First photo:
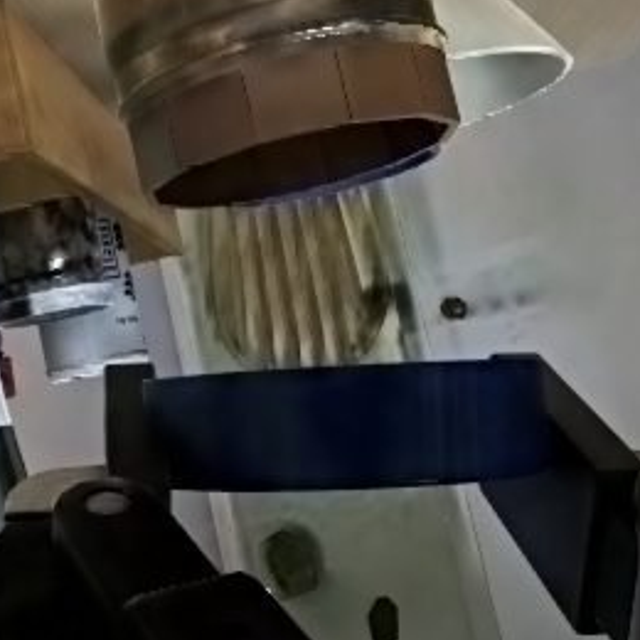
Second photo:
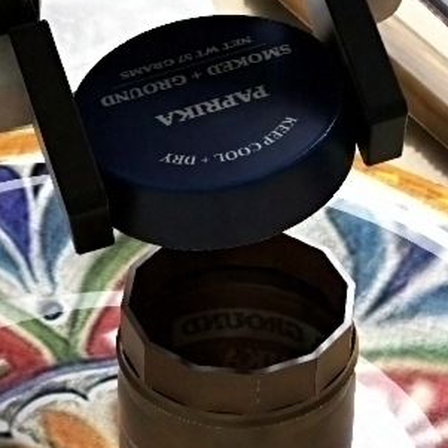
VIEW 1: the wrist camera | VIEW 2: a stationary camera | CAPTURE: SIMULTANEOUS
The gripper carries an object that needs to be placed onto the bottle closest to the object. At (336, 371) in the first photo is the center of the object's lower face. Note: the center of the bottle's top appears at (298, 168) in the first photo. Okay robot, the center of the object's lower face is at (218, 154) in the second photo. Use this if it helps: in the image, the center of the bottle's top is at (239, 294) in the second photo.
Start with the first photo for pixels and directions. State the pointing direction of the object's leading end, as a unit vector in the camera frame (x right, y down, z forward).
[-0.05, -0.99, 0.13]
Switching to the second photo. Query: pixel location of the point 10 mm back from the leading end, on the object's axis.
(210, 113)
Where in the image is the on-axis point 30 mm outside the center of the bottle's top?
(242, 169)
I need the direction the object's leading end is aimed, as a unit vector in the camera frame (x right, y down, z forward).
[0.07, 0.75, 0.66]
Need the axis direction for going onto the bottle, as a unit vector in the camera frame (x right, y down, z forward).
[-0.08, 0.78, 0.62]
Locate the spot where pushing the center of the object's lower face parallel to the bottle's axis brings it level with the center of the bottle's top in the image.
(215, 272)
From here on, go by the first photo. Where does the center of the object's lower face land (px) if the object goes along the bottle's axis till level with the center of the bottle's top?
(288, 161)
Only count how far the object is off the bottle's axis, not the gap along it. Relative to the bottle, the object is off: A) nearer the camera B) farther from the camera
A
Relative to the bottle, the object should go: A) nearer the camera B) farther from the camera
B
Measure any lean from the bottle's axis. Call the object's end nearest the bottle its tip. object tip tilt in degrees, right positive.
9
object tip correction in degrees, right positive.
-9
